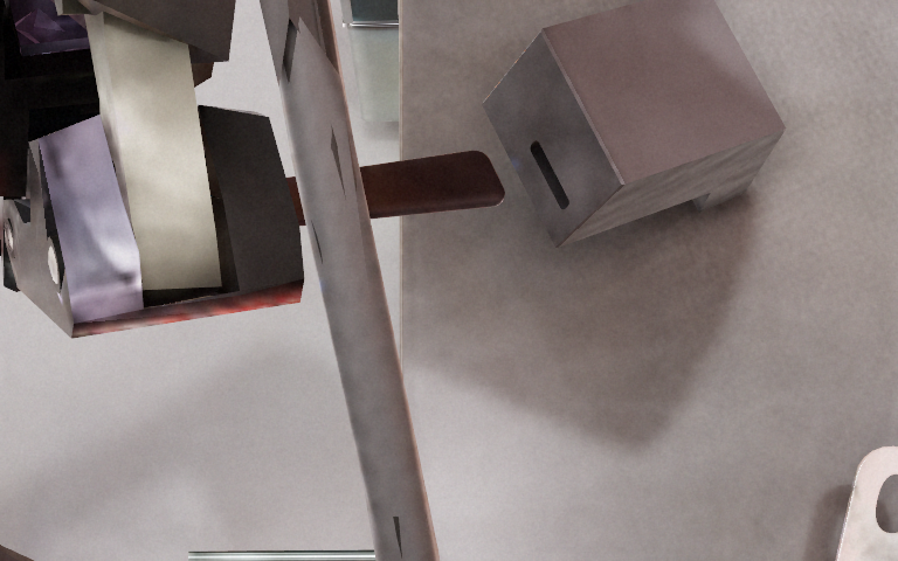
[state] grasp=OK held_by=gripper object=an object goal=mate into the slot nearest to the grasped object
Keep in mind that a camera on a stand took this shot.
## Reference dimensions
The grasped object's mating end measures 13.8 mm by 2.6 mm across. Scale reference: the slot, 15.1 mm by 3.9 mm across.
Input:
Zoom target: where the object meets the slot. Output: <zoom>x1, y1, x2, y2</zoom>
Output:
<zoom>270, 0, 620, 350</zoom>
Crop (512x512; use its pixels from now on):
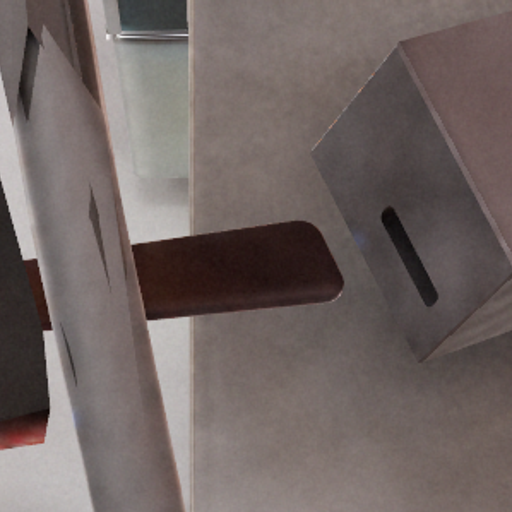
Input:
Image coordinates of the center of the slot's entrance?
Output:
(409, 256)
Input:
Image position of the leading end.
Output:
(331, 258)
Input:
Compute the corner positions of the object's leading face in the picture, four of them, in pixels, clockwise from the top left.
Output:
(316, 217), (351, 287), (346, 300), (312, 230)
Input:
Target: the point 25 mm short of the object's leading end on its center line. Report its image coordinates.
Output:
(160, 280)
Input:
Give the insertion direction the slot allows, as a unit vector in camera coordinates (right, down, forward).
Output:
[0.82, -0.29, 0.49]
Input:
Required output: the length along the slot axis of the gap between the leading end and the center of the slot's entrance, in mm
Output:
11 mm
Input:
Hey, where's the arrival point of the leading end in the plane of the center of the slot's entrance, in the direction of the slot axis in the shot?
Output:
(396, 237)
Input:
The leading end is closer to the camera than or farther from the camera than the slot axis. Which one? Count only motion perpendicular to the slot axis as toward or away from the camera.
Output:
Farther
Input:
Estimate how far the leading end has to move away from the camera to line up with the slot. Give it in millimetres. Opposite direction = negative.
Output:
-2
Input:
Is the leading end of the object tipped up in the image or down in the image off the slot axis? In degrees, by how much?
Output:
Down, 9.8°
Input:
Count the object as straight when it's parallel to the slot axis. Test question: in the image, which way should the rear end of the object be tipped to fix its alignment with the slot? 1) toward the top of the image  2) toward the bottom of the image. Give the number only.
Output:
2
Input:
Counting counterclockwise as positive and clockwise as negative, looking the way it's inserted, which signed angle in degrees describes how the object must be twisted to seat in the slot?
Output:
-16.5°
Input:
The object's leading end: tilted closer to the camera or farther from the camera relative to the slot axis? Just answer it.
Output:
Closer
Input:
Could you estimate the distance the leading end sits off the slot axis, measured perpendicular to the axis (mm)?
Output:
3 mm
